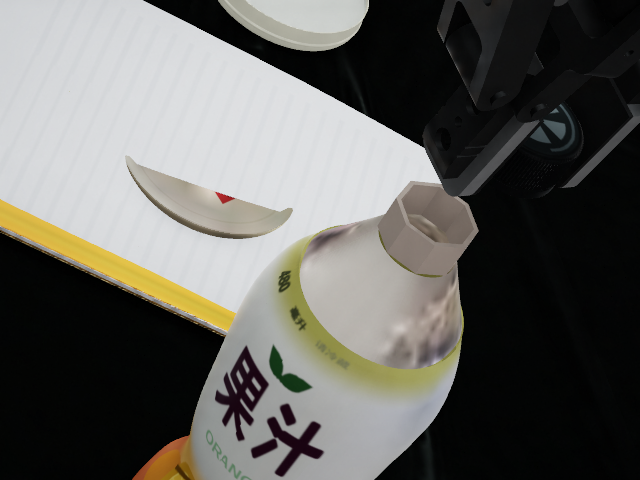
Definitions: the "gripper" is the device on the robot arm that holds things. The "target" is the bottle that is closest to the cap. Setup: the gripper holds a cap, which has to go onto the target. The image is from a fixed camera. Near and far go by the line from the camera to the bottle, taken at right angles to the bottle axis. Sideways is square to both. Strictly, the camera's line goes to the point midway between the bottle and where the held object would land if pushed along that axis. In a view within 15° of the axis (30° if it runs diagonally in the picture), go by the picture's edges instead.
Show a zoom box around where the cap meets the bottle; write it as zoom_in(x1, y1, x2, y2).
zoom_in(390, 80, 640, 330)
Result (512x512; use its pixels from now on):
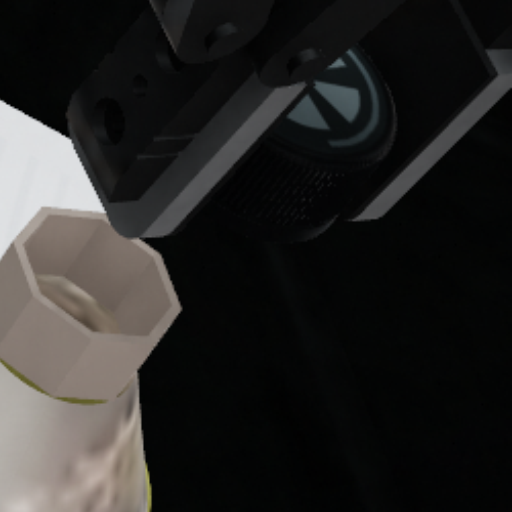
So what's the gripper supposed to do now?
Swing the cap's top 2 deg left, pivoting on its leading end. Shift the cap 6.1 mm left and 6.0 mm towards the camera. Then guide it straight on.
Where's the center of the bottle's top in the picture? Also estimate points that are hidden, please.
[97, 274]
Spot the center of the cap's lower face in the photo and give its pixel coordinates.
[237, 151]
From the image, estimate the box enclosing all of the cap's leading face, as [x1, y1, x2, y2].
[134, 62, 339, 243]
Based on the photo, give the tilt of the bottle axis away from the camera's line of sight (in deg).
51 deg
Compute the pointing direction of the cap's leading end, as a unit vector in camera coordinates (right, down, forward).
[-0.43, 0.61, 0.67]
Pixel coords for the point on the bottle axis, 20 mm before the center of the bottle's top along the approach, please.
[163, 178]
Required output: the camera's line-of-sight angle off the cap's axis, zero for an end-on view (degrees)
53 deg
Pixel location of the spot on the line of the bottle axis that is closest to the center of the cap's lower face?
[185, 147]
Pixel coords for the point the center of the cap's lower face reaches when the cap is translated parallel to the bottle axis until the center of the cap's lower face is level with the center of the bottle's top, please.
[149, 277]
